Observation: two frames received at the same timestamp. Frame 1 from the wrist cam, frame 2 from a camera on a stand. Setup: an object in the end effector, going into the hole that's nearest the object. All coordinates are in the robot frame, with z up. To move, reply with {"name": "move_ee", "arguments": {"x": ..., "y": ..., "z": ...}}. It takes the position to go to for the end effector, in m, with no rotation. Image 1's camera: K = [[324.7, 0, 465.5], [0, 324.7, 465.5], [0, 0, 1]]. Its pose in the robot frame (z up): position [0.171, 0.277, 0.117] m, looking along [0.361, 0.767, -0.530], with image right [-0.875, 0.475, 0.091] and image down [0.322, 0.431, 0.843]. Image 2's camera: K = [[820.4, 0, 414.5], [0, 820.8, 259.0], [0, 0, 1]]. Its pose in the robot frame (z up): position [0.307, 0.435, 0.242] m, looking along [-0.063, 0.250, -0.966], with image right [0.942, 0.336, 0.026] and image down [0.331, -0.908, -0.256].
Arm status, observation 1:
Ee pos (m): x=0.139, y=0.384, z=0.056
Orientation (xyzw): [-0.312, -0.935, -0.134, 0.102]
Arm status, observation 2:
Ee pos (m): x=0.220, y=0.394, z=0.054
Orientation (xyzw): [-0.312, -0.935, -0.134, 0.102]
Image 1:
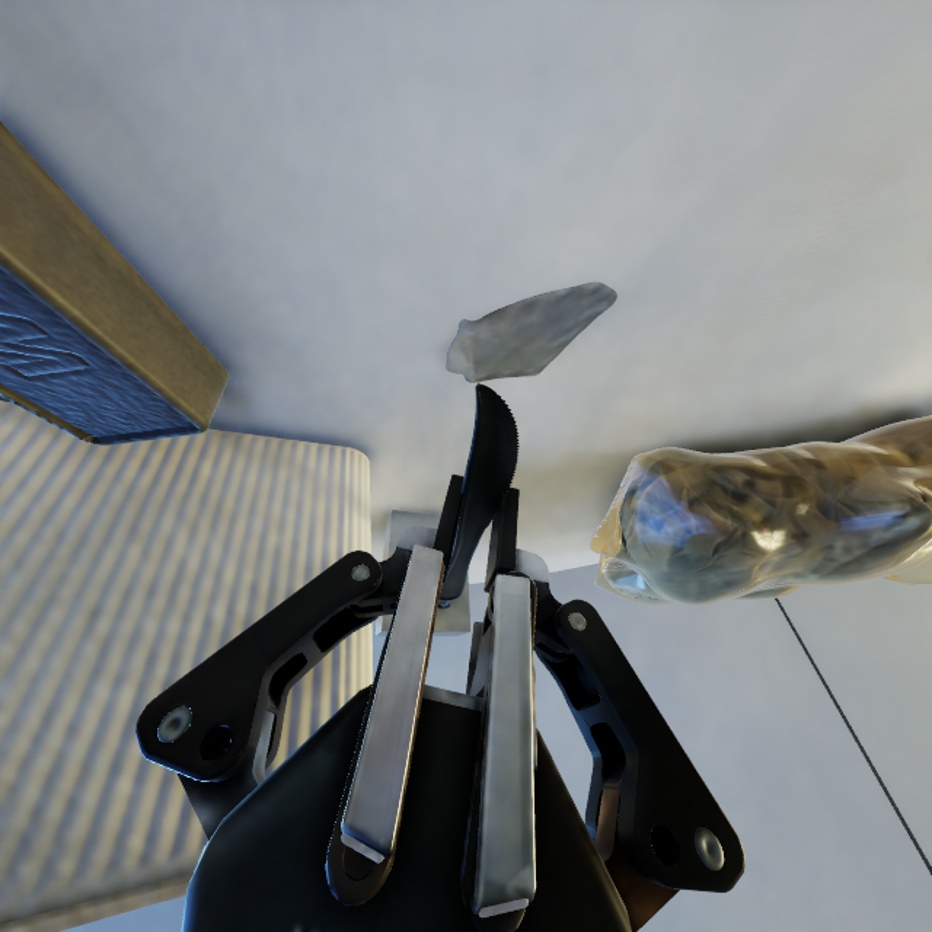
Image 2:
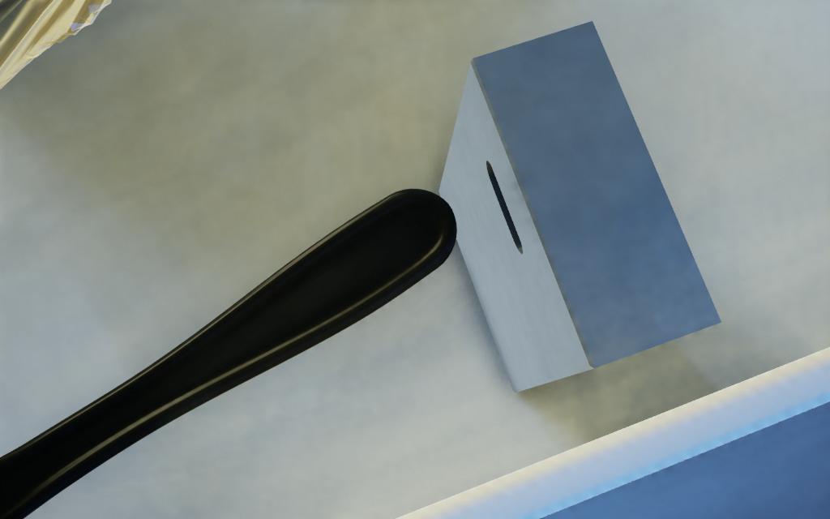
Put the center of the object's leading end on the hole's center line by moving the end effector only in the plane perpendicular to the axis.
{"name": "move_ee", "arguments": {"x": 0.223, "y": 0.391, "z": 0.055}}
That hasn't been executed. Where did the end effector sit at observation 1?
x=0.139, y=0.384, z=0.056
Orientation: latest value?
[-0.312, -0.935, -0.134, 0.102]
